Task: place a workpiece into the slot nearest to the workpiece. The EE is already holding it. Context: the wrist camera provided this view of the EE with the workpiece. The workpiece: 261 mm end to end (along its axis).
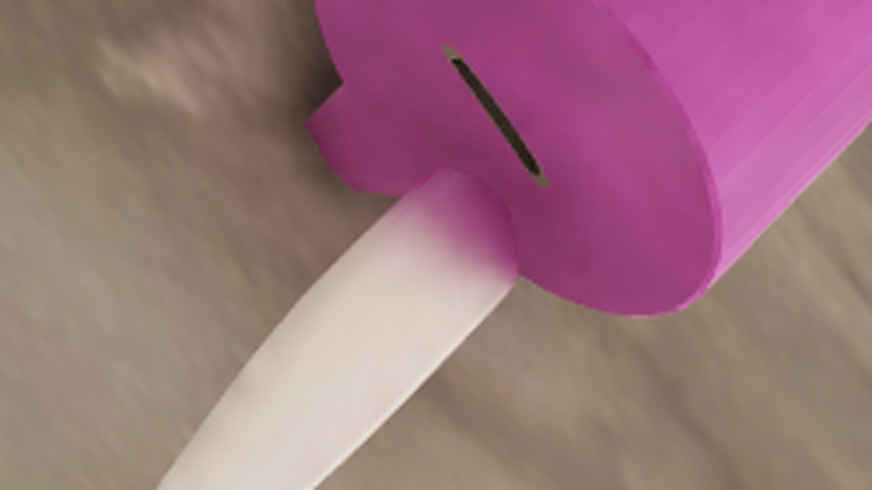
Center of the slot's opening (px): (498, 116)
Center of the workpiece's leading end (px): (498, 199)
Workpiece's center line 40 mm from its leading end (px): (291, 424)
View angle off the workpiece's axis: 51°
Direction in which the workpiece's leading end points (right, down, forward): [0.60, -0.61, 0.52]
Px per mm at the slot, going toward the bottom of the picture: 8.6
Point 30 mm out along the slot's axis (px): (319, 279)

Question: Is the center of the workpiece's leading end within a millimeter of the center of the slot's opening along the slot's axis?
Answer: No
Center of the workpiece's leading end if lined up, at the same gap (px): (456, 154)
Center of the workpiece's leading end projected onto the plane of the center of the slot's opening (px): (540, 161)
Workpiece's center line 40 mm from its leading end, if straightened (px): (252, 430)

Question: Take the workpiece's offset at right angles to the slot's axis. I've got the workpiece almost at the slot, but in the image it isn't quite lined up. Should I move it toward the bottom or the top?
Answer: top

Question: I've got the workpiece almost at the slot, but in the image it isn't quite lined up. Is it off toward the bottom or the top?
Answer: bottom

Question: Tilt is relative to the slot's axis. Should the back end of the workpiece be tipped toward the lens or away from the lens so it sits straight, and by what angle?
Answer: Away from the lens, 13°

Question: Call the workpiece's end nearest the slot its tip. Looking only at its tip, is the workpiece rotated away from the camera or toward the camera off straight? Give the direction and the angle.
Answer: Away from the camera, 13°
